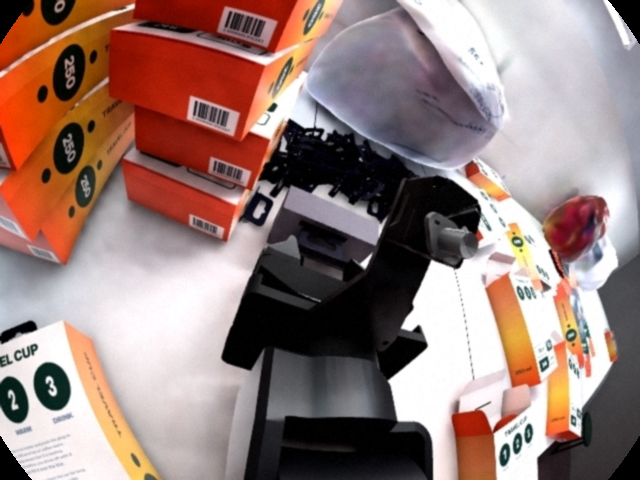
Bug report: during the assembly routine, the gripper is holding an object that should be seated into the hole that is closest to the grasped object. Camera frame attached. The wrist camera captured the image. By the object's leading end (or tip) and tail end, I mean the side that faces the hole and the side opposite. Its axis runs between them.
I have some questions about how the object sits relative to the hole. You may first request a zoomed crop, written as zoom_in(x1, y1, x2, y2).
zoom_in(270, 180, 370, 280)
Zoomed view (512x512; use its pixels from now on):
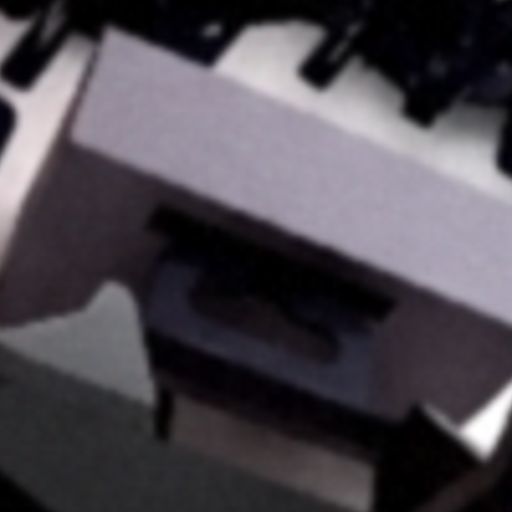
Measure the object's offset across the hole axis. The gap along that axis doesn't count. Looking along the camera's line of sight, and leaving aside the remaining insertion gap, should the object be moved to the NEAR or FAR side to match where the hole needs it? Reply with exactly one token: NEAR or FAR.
NEAR
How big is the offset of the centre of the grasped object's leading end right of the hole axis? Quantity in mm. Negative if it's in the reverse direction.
0.0
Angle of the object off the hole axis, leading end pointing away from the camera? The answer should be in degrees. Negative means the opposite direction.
1
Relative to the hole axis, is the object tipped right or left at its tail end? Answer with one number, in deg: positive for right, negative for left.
0
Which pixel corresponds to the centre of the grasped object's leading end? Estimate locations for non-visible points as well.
[271, 278]
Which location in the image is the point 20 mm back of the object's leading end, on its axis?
[255, 367]
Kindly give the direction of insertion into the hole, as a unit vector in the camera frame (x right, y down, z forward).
[0.13, -0.76, 0.63]
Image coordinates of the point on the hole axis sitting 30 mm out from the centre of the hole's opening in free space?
[250, 404]
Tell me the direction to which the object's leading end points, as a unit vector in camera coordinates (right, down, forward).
[0.13, -0.75, 0.64]
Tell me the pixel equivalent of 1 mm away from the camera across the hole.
3.8
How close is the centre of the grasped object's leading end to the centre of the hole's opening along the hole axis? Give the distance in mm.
1.0 mm
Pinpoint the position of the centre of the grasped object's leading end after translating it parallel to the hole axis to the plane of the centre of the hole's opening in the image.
[271, 273]
